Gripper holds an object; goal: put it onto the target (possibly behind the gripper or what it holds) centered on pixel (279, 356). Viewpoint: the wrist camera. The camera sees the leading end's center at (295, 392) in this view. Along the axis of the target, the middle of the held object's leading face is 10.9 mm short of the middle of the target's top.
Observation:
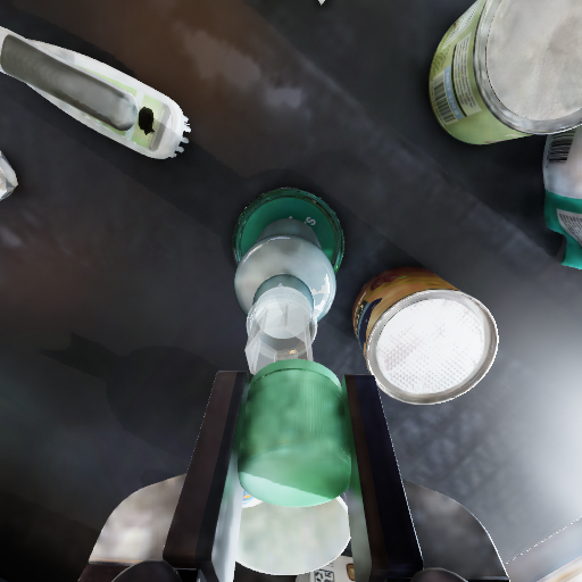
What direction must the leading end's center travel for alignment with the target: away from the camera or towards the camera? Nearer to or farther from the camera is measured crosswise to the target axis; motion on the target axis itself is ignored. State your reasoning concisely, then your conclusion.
Leading end at (295, 392), target at (279, 356)
Gap along the axis ≈ 10.9 mm
Pushed straight on, it lands at (294, 370)
Its miss has a component of 12.6 px away from the camera
Scale that way ≈ 2.93 px/mm
Offset = 12.6 / 2.93 = 4.3 mm
So: towards
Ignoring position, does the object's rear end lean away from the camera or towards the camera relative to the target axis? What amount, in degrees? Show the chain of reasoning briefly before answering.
If it were straight, the object would be seen about 37° from end-on
It's seen about 49° from end-on
Its rear end leans 49 - 37 = 12° away from the camera, so its leading end points towards the camera
So: away, 12°
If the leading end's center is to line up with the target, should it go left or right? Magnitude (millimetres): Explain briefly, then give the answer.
Leading end at (295, 392), target at (279, 356)
Gap along the axis ≈ 10.9 mm
Pushed straight on, it lands at (294, 370)
Its miss has a component of 16.0 px right
Scale that way ≈ 3.36 px/mm
Offset = 16.0 / 3.36 = 4.8 mm
So: left, 4.8 mm
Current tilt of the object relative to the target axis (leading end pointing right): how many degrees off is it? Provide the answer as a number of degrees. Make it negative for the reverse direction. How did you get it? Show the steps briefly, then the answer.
Leading end at (295, 392)
20 mm back along its center line: (294, 467)
If it were straight, that would be at (295, 453)
The difference has a component of 0.1 px right
At about 4.75 px/mm, that's 0.1 / 4.75 = 0.0 mm
Its rear end leans asin(0.0 / 20) = 0° that way
So: 0
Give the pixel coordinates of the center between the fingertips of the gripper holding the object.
(295, 398)
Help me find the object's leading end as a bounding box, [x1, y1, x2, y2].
[248, 358, 341, 422]
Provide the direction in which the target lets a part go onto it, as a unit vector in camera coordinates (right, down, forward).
[0.01, -0.32, 0.95]
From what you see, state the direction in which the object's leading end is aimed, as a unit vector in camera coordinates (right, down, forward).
[0.01, -0.52, 0.86]
